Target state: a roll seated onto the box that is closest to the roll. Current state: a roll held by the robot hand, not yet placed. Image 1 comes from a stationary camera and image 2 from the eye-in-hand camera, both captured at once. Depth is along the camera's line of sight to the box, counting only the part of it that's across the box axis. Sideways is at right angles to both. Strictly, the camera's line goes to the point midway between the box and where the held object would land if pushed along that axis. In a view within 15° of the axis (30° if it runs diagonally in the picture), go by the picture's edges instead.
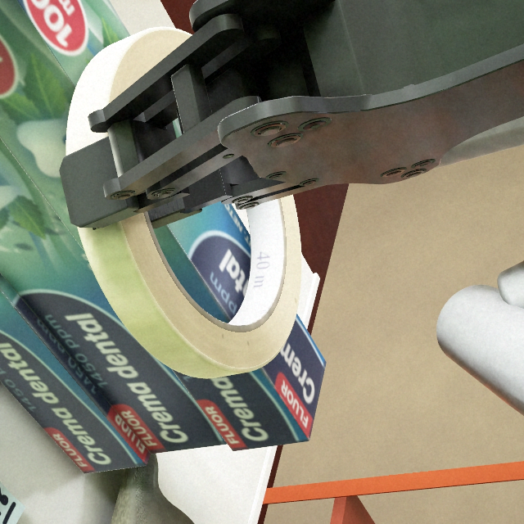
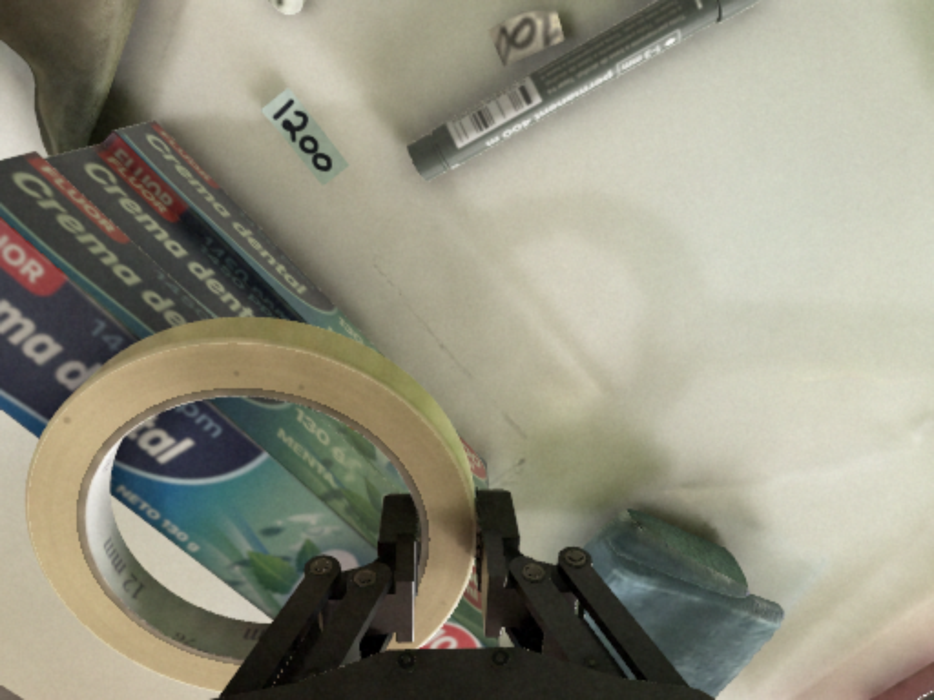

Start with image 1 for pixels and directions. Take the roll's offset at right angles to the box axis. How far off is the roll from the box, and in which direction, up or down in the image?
4 mm up
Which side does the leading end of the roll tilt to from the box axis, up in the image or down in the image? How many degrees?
0°
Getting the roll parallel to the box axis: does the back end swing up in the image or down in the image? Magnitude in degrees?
0°
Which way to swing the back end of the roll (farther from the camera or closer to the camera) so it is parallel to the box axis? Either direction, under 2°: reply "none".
none
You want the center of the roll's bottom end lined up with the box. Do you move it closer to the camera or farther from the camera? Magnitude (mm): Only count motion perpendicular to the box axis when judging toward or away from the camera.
12 mm farther
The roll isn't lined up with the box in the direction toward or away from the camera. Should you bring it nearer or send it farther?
Farther
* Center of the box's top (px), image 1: (203, 215)
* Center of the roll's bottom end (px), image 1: (184, 208)
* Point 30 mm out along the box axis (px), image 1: (285, 191)
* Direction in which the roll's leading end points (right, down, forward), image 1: [-0.86, 0.22, 0.46]
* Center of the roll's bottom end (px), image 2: (268, 508)
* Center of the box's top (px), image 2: (219, 500)
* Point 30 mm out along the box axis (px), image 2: (177, 584)
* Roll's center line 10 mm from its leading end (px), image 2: (259, 533)
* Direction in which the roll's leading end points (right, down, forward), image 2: [-0.05, -0.40, 0.91]
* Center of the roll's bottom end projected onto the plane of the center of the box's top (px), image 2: (270, 504)
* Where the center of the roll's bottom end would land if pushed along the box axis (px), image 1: (181, 209)
